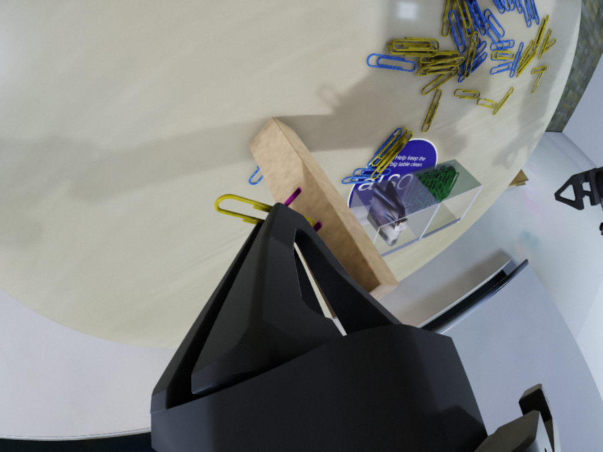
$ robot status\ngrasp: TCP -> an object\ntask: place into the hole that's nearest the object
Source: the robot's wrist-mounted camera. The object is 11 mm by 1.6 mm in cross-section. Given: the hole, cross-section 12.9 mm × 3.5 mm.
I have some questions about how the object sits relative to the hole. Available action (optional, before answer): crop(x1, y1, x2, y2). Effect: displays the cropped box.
crop(220, 160, 340, 280)
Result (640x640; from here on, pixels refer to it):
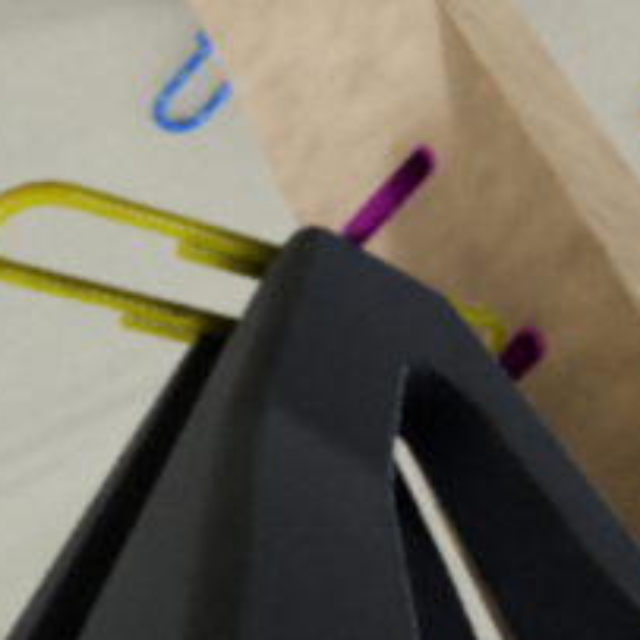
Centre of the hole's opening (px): (487, 385)
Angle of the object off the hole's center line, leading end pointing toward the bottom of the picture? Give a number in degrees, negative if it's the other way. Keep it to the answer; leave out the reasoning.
-1.1
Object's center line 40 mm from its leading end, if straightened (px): (108, 251)
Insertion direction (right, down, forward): [0.66, 0.19, 0.73]
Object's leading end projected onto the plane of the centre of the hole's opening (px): (522, 373)
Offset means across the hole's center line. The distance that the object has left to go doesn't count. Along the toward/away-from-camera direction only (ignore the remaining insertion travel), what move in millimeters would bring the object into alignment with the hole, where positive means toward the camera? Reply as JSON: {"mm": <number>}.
{"mm": -3.4}
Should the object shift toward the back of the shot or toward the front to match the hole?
Toward the back
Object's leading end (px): (487, 362)
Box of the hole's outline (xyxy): [438, 331, 539, 438]
